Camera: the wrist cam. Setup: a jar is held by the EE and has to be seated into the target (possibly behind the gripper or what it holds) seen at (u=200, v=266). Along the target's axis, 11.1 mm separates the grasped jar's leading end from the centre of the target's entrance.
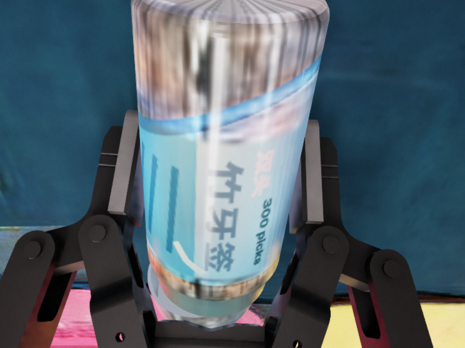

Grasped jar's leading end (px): [212, 267]
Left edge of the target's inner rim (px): [150, 279]

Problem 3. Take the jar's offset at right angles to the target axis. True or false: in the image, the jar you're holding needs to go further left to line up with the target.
True
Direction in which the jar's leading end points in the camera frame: [-0.07, 0.79, 0.61]

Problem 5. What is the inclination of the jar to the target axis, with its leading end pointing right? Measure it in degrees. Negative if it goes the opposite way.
-10.3

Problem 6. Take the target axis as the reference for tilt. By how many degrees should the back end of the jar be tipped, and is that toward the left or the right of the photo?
10.3°, toward the left.
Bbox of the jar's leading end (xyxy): [158, 227, 266, 317]
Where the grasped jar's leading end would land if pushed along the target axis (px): [215, 281]
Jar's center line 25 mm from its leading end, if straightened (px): [204, 230]

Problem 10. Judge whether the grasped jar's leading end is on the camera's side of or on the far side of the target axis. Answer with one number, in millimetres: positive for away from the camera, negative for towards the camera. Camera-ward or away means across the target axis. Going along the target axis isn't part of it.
-10.0

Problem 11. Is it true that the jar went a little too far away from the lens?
No
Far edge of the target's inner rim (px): [192, 228]

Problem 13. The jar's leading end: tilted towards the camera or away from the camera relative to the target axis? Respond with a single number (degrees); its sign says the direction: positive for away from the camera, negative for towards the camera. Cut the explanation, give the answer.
-1.3

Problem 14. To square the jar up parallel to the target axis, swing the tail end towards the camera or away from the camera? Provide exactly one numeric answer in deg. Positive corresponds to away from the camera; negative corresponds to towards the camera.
-1.3
